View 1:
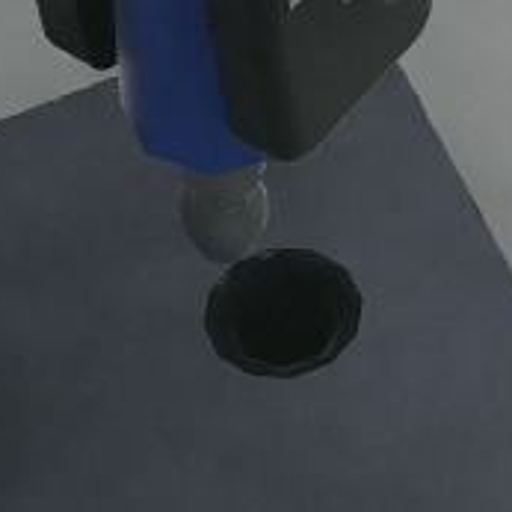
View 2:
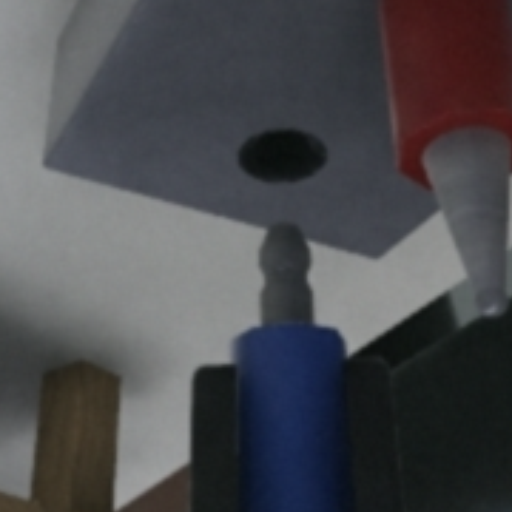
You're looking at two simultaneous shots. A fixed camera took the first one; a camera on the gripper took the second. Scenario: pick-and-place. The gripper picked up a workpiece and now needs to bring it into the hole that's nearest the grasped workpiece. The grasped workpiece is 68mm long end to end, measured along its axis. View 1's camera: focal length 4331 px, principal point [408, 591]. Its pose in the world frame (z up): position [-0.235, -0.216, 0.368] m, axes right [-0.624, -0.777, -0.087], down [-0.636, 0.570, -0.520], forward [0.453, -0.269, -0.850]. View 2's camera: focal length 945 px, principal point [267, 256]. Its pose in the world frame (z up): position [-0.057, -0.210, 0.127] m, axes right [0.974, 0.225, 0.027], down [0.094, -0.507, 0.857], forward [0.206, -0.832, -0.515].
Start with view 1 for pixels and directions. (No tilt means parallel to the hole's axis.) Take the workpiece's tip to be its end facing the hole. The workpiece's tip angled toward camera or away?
toward

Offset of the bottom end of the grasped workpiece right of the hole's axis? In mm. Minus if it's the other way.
-4

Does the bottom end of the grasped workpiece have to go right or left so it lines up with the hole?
right

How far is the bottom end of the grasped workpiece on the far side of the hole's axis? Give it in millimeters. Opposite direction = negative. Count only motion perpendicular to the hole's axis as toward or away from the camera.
-4

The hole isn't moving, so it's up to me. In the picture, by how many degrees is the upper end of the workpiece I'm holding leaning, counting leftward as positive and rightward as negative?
-6°

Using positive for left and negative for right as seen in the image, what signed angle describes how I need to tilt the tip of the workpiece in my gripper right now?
-6°
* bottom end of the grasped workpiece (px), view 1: [225, 245]
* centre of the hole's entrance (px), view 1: [282, 312]
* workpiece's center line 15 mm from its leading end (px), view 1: [219, 130]
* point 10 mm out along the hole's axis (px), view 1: [271, 251]
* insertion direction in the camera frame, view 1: [0.09, 0.52, 0.85]
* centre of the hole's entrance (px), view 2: [282, 157]
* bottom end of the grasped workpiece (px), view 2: [283, 228]
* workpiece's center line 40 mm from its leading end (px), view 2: [294, 493]
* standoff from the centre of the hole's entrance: 18 mm
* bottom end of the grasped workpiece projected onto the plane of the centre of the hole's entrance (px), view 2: [279, 135]
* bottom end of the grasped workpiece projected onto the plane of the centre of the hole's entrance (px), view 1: [248, 356]
